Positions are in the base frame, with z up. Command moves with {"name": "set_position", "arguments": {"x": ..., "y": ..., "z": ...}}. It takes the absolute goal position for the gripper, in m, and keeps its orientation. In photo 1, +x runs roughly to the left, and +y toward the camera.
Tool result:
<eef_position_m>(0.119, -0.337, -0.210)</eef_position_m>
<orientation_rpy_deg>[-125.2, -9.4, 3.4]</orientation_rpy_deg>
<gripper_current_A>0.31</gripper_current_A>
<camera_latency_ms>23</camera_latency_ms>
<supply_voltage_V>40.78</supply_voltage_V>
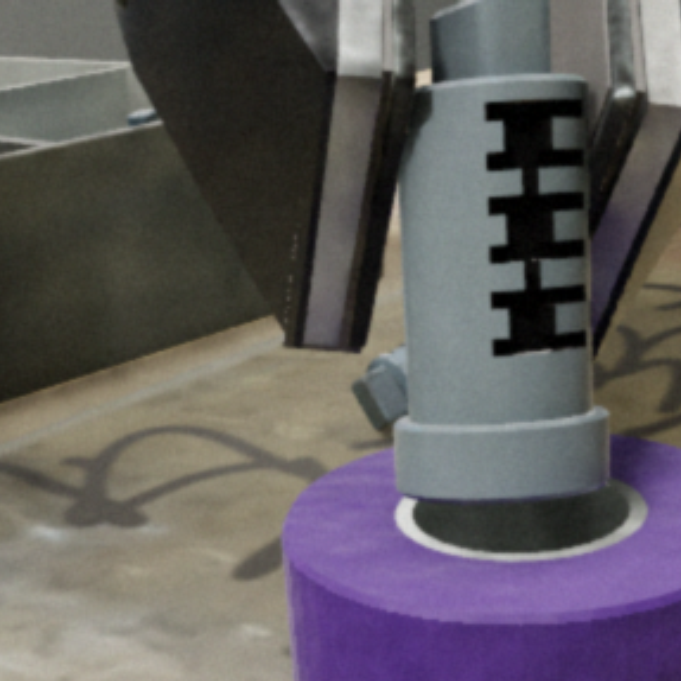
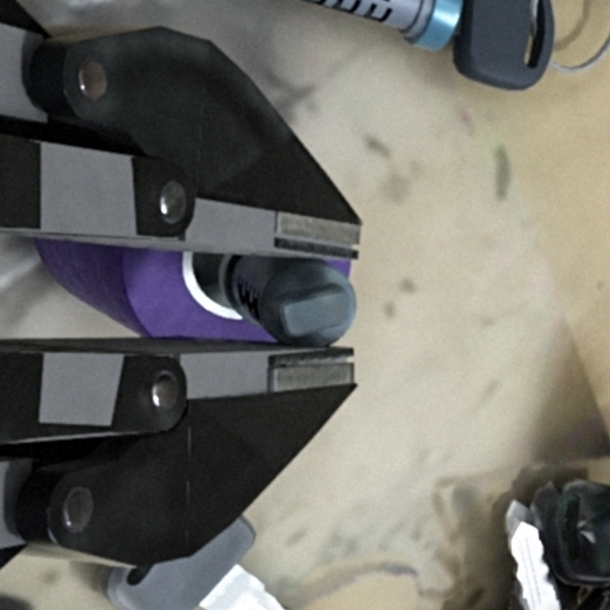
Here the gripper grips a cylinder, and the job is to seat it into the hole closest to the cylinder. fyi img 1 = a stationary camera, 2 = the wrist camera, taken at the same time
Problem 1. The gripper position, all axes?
(0.119, -0.337, -0.210)

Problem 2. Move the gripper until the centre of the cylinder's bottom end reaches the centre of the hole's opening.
{"name": "set_position", "arguments": {"x": 0.118, "y": -0.340, "z": -0.213}}
